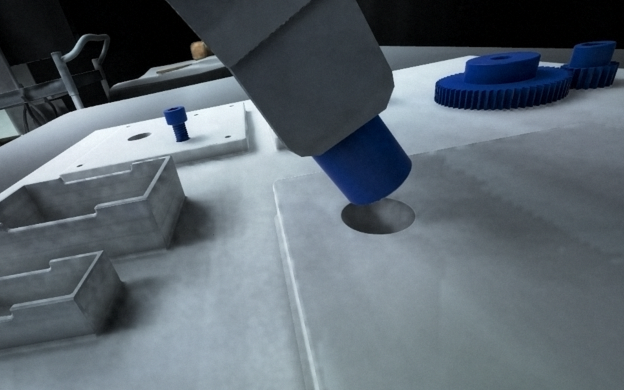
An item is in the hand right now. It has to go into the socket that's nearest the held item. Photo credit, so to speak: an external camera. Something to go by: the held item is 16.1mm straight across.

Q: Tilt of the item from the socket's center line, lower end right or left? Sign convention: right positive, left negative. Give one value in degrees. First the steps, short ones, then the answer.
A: Lower end at (378, 181)
10 mm back along its center line: (354, 149)
If it were straight, that would be at (379, 140)
The difference has a component of 24.7 px left
At about 4.81 px/mm, that's 24.7 / 4.81 = 5.1 mm
Its upper end leans asin(5.1 / 10) = 31° that way, so its lower end points right
So: +31
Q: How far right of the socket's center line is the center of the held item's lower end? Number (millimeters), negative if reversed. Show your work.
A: Lower end at (378, 181), socket at (376, 213)
Gap along the axis ≈ 9.0 mm
Pushed straight in, it lands at (378, 213)
Its miss has a component of 1.8 px right
Scale that way ≈ 4.34 px/mm
Offset = 1.8 / 4.34 = 0.4 mm
So: +0.4
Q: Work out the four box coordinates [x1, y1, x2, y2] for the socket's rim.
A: [341, 197, 414, 233]
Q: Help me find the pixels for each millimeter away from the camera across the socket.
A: 2.2
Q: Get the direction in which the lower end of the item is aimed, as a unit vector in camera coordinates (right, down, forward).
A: [0.67, 0.68, 0.30]
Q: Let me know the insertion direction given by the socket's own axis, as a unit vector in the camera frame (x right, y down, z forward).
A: [0.18, 0.86, 0.47]
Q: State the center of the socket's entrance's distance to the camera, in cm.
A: 8.3 cm
